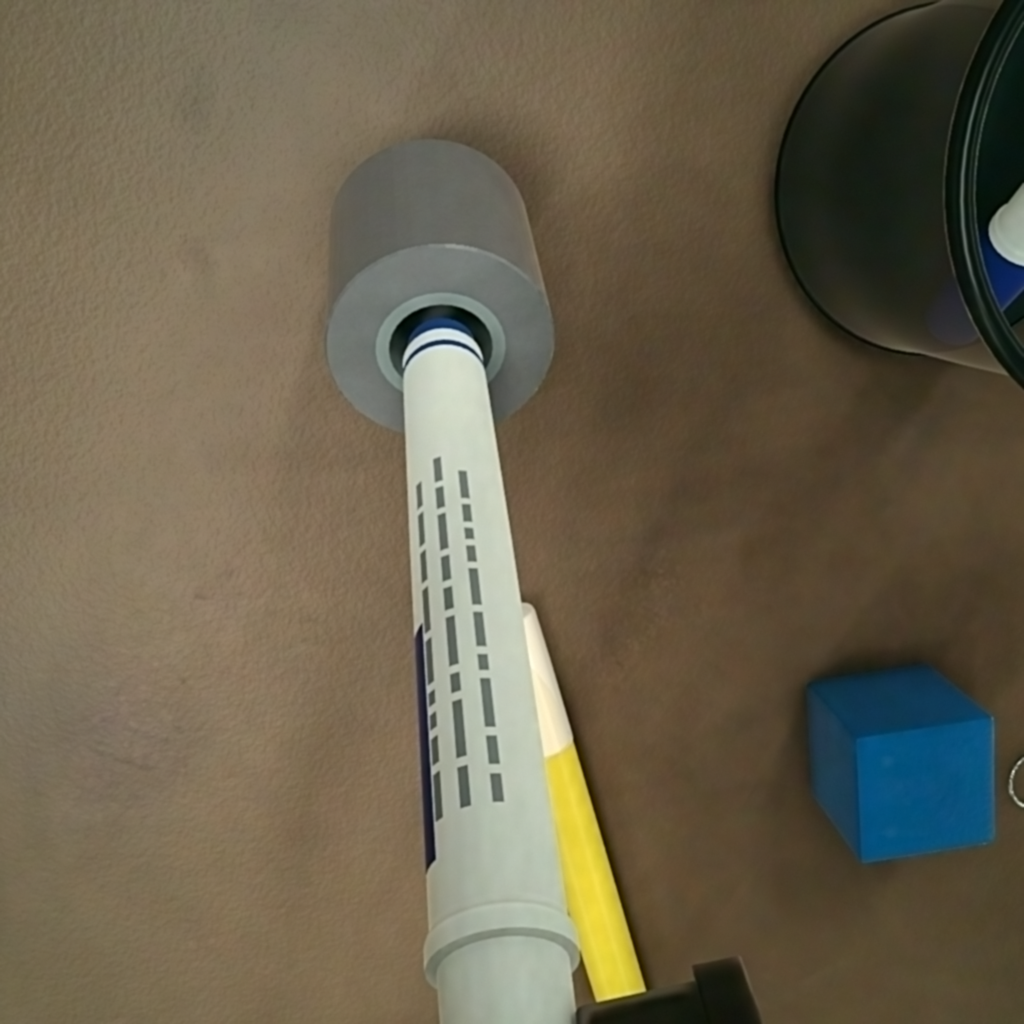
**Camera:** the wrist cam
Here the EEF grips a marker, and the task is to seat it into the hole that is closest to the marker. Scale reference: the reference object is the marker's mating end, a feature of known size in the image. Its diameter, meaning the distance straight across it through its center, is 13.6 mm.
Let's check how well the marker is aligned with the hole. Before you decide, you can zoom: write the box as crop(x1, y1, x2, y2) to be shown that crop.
crop(250, 230, 550, 530)
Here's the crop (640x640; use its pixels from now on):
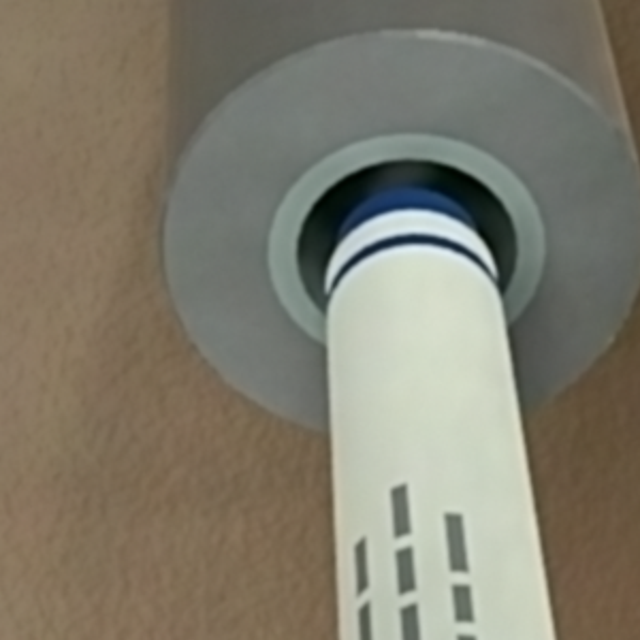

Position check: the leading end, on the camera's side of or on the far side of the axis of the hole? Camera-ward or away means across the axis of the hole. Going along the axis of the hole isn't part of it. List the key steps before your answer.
Leading end at (407,247), hole at (407,254)
Gap along the axis ≈ 2.6 mm
Pushed straight in, it lands at (405,228)
Its miss has a component of 25.9 px towards the camera
Scale that way ≈ 10.33 px/mm
Offset = 25.9 / 10.33 = 2.5 mm
Final answer: camera's side

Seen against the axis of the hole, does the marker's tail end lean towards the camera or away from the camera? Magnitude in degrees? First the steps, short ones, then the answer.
Leading end at (407,247)
30 mm back along its center line: (431,482)
If it were straight, that would be at (432,487)
The difference has a component of 5.0 px towards the camera
At about 10.87 px/mm, that's 5.0 / 10.87 = 0.5 mm
Its tail end leans asin(0.5 / 30) = 1° that way, so its leading end points away from the camera
Final answer: towards, 1°

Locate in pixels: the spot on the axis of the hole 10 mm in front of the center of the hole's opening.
(414,327)

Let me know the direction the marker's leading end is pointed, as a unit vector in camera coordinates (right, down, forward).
[-0.10, -0.67, 0.74]

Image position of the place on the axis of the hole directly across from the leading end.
(409,273)

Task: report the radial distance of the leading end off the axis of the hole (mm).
2.5 mm
